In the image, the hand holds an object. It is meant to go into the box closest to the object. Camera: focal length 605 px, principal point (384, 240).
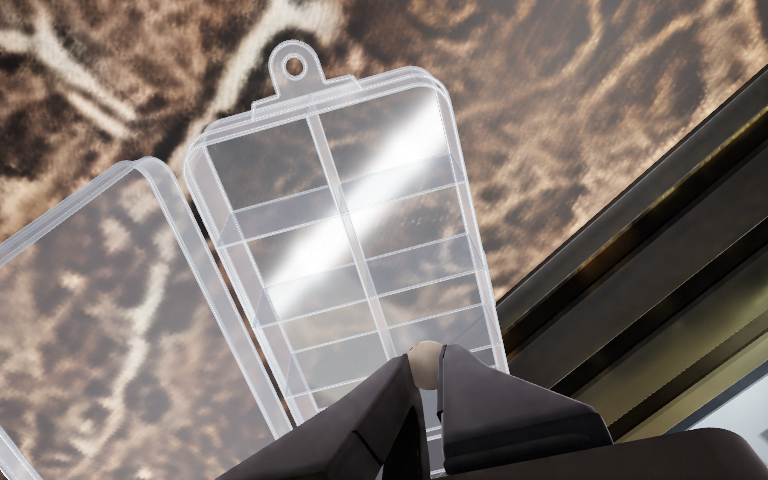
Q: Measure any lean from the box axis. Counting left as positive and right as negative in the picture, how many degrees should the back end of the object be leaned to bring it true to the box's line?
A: -4°
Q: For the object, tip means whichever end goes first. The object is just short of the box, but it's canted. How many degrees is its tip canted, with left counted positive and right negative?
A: -4°
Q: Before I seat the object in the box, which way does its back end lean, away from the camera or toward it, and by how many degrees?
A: Toward the camera, by 30 degrees.
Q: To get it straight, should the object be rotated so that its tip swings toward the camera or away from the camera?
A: Toward the camera
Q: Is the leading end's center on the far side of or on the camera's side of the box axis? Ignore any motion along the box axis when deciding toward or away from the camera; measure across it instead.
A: far side
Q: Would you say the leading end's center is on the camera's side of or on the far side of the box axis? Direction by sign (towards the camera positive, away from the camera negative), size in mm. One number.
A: -4.8
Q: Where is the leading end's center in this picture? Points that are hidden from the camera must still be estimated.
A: (429, 363)
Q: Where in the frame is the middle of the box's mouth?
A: (436, 321)
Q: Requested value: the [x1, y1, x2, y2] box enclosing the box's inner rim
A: [369, 269, 499, 369]
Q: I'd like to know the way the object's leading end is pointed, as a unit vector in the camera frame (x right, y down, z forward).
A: [0.12, -0.01, 0.99]
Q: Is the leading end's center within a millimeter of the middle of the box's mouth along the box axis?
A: no
